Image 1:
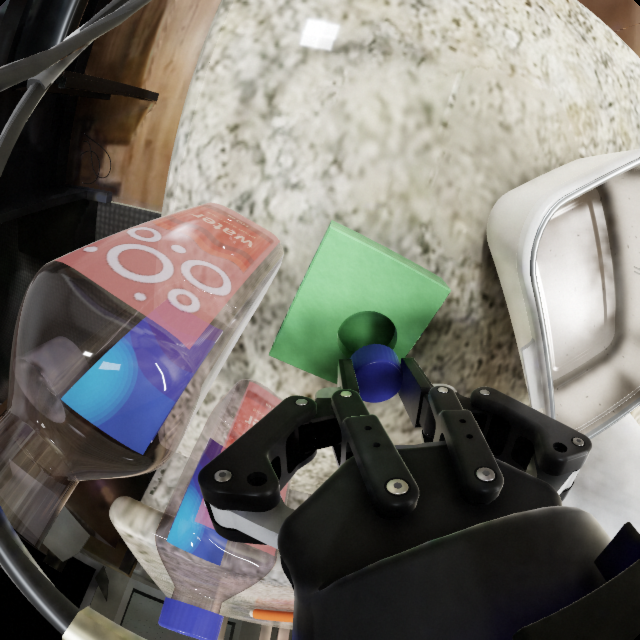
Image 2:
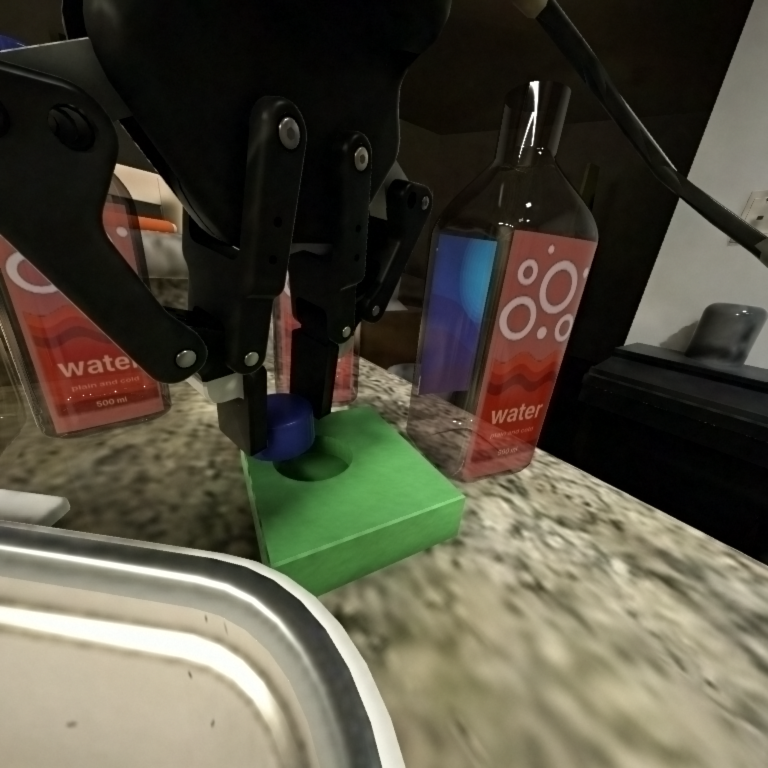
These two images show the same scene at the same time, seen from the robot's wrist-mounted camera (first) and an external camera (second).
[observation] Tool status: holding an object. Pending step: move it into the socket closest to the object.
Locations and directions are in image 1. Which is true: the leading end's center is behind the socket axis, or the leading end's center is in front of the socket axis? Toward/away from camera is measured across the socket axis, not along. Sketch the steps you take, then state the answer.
Image 1: leading end at (373, 366), socket at (367, 338)
Image 2: leading end at (280, 439), socket at (313, 455)
Let g be the gap along the axis, d the offset away from image 1's camera, and s the offset to the right in image 1
s ≈ 1.8 mm
In image 1 it looks 16.9 mm out along the axis: 0.51 g + 0.86 d - 0.01 s = 16.9
In image 2 it looks 8.2 mm out along the axis: 0.82 g + 0.35 d - 0.45 s = 8.2
Solving: g = 3.5 mm, d = 17.6 mm
Answer: behind
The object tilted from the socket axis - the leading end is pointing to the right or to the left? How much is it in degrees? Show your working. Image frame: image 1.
Leading end at (373, 366)
10 mm back along its center line: (375, 376)
If it were straight, that would be at (374, 376)
The difference has a component of 1.4 px to the right
At about 1.77 px/mm, that's 1.4 / 1.77 = 0.8 mm
Its tail end leans asin(0.8 / 10) = 5° that way, so its leading end points to the left
Answer: left, 5°
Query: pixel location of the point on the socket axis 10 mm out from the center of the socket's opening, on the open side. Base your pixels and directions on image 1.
(368, 347)
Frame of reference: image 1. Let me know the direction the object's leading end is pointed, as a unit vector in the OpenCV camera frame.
[0.01, -0.43, 0.90]
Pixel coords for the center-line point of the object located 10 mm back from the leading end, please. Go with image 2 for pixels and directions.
(278, 420)
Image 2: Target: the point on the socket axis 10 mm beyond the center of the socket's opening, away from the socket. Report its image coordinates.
(313, 436)
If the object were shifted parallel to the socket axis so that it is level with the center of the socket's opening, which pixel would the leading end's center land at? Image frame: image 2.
(280, 445)
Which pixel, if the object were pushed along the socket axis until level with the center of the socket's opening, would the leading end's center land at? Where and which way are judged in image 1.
(373, 363)
